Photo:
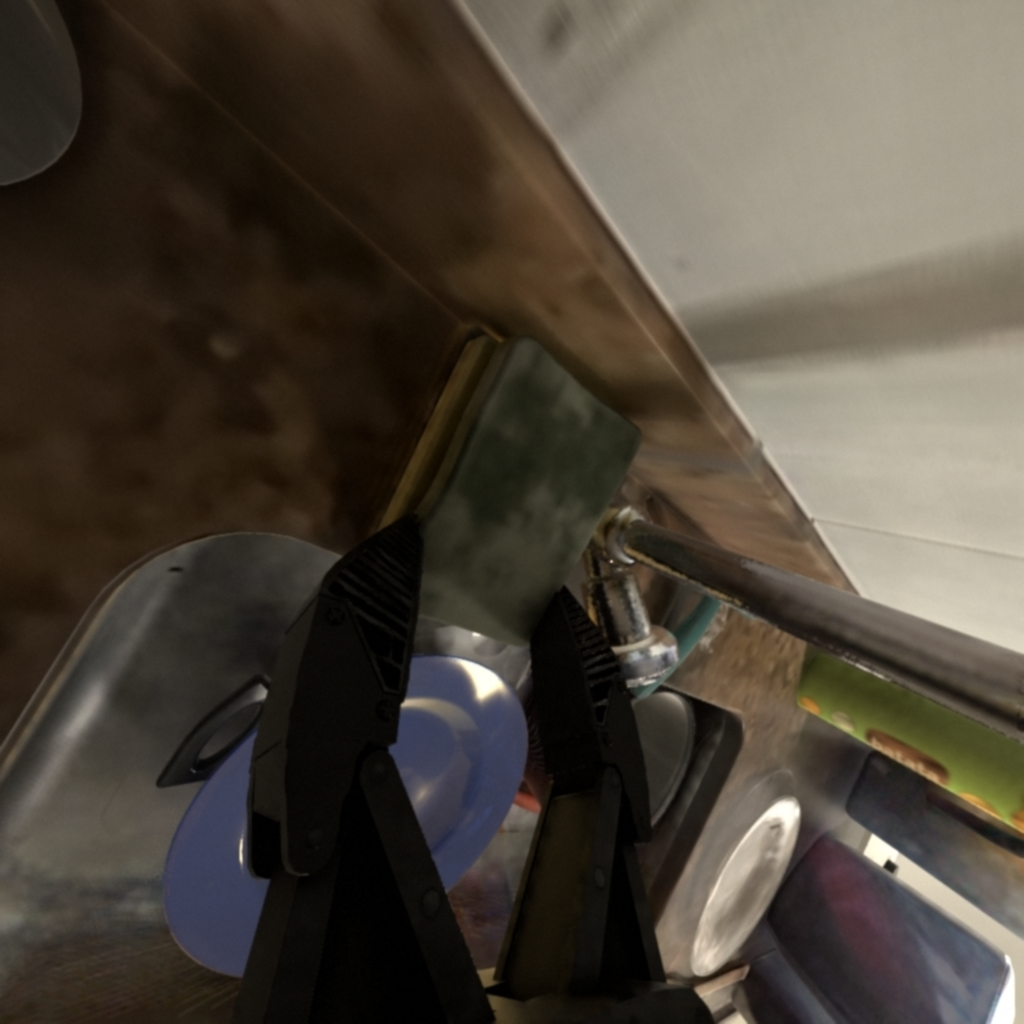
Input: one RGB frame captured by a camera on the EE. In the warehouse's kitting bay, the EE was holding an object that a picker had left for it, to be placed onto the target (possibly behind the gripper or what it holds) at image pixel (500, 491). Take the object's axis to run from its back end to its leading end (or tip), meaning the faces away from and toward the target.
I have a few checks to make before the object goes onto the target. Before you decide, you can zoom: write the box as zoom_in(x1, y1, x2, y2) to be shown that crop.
zoom_in(300, 230, 780, 710)
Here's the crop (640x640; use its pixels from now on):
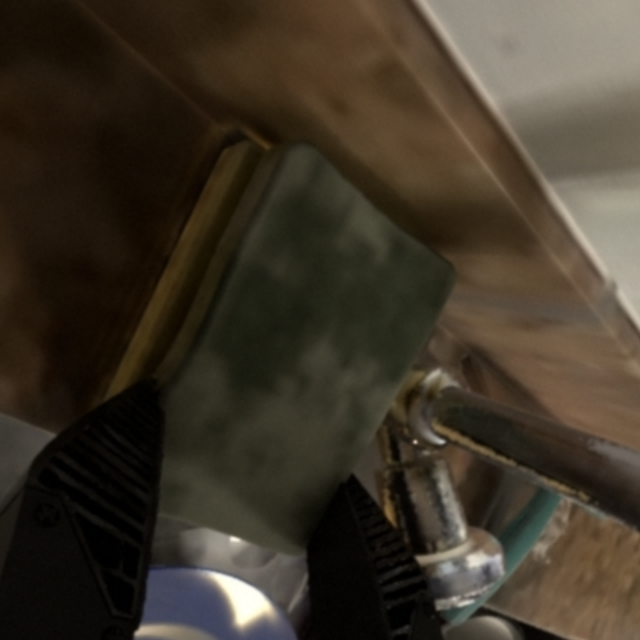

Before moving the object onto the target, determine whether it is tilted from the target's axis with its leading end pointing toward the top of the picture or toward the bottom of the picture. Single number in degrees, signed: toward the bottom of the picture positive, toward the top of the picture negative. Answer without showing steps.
-6

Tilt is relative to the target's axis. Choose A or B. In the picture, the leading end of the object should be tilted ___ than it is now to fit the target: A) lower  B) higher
A

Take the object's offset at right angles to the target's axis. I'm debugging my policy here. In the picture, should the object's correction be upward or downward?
Upward

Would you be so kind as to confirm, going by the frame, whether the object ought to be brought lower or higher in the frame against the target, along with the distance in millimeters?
Higher, 2.6 mm

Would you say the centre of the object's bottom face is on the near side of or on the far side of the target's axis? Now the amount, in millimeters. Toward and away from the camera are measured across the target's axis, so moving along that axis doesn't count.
near side, 2.7 mm

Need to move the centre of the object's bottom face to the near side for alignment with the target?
no

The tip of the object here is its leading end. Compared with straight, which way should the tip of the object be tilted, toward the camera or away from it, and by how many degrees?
Toward the camera, 3°

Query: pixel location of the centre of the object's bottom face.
(275, 359)

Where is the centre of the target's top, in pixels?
(267, 348)

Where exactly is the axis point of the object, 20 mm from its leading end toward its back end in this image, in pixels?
(303, 377)

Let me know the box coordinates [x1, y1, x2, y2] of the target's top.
[89, 134, 404, 520]

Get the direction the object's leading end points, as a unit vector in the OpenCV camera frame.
[-0.43, -0.29, 0.86]

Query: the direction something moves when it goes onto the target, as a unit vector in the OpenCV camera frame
[-0.50, -0.21, 0.84]

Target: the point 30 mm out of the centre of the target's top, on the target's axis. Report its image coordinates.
(317, 365)

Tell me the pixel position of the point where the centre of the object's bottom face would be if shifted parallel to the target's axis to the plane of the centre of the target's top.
(258, 353)

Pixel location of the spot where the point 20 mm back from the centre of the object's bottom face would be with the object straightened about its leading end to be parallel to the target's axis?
(309, 372)
